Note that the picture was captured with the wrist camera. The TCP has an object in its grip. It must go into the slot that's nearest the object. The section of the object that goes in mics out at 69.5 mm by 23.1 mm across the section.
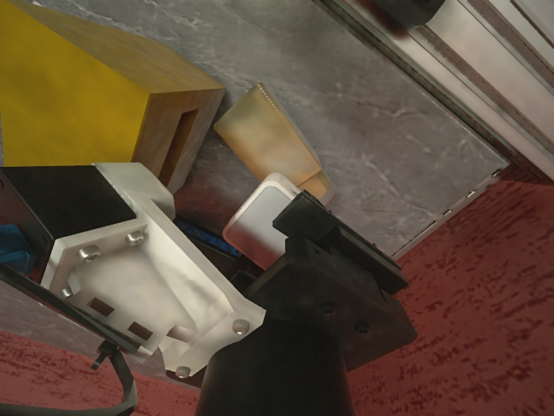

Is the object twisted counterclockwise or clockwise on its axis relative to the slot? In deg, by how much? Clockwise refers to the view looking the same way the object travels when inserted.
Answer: 2 degrees clockwise

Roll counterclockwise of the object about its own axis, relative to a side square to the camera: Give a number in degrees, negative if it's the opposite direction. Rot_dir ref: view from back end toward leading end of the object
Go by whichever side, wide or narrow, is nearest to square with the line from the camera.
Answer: +30

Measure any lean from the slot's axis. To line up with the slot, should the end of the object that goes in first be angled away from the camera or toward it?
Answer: toward

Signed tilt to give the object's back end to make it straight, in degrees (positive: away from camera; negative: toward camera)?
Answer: +2°

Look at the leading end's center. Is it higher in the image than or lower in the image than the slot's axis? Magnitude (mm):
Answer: 2.6 mm lower

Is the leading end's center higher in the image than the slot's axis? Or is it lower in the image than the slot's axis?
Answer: Lower

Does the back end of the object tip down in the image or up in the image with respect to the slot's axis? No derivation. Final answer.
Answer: Down

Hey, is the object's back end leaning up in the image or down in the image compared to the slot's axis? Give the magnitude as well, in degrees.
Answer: 8 degrees down

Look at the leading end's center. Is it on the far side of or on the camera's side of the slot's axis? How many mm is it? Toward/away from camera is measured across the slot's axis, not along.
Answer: Unclear from this view: somewhere between 2.0 mm to the far side and 12.0 mm to the far side. A closer look or another angle would help.

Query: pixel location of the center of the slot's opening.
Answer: [173, 156]

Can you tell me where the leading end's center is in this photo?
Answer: [245, 202]

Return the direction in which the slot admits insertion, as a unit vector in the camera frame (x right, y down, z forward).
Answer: [-0.83, -0.50, -0.23]

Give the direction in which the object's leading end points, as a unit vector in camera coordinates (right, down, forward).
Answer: [-0.76, -0.62, -0.18]

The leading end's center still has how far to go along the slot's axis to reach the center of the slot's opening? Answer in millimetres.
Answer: 61.4 mm

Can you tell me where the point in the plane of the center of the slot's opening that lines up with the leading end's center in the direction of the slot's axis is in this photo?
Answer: [173, 160]

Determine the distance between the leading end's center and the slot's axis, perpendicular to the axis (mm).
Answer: 5.0

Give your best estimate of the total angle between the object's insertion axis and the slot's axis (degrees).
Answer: 8
